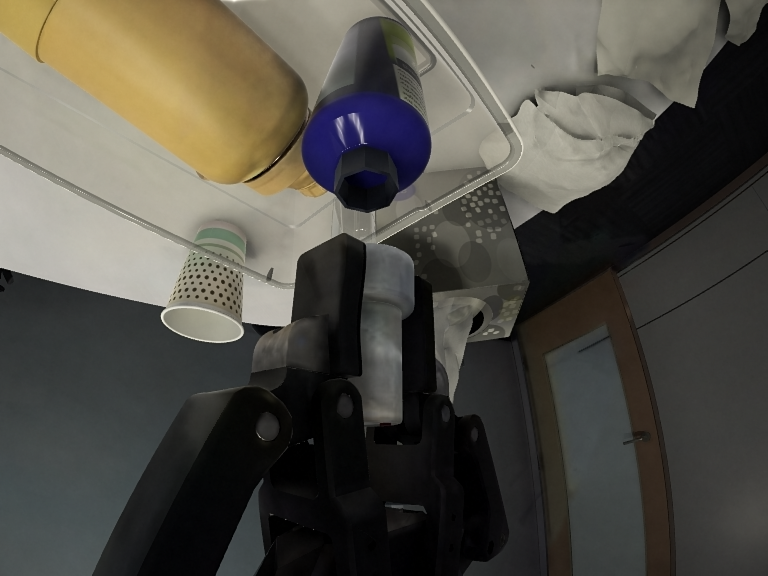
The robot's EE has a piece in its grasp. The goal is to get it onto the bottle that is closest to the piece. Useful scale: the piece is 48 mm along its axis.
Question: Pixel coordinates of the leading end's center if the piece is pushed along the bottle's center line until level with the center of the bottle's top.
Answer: x=367, y=201
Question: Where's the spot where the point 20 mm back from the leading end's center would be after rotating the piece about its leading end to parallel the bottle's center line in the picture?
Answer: x=371, y=326
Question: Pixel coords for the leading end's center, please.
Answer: x=369, y=267
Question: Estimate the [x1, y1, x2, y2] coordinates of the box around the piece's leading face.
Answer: [324, 242, 413, 287]
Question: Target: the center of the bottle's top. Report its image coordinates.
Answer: x=366, y=191
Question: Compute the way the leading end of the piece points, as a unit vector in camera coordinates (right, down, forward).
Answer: [-0.03, -0.90, 0.44]
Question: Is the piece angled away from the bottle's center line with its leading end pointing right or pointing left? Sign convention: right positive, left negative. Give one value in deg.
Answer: 1
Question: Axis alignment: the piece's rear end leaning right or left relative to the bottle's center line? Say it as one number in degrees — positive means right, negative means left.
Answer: -1
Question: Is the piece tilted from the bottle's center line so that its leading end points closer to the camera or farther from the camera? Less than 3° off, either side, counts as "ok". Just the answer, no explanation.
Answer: Closer
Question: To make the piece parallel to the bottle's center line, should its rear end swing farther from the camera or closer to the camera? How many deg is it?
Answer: 4° closer
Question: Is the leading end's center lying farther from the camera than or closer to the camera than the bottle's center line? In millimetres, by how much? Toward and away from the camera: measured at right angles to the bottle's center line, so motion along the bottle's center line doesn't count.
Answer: 5.0 mm farther
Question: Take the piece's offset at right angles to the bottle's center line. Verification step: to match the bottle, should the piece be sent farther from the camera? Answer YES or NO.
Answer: NO
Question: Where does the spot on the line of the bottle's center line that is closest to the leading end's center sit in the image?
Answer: x=368, y=258
